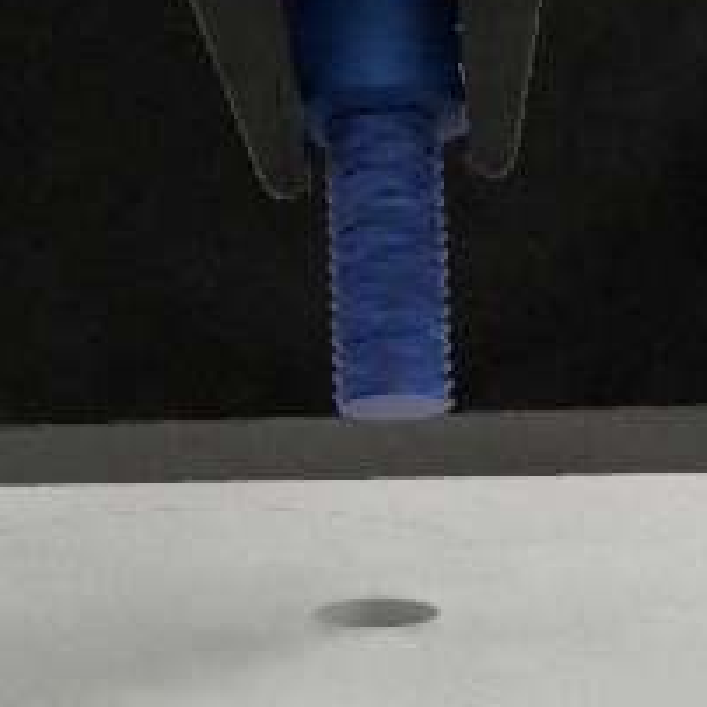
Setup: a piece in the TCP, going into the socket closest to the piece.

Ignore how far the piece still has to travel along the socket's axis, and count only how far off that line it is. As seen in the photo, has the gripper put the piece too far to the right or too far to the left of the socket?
It has put it too far to the right.
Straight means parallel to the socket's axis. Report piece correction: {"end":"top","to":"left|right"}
{"end":"top","to":"right"}
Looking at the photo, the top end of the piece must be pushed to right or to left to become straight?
right
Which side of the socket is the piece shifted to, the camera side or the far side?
The camera side, 5 mm.
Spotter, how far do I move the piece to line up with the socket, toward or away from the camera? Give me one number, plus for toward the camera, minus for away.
-5 mm
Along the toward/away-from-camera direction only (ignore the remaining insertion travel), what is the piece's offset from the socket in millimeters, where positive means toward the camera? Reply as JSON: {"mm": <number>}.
{"mm": 5}
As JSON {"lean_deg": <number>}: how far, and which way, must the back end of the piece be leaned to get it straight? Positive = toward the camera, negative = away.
{"lean_deg": 21}
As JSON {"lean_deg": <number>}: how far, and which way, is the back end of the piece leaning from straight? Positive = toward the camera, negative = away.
{"lean_deg": -21}
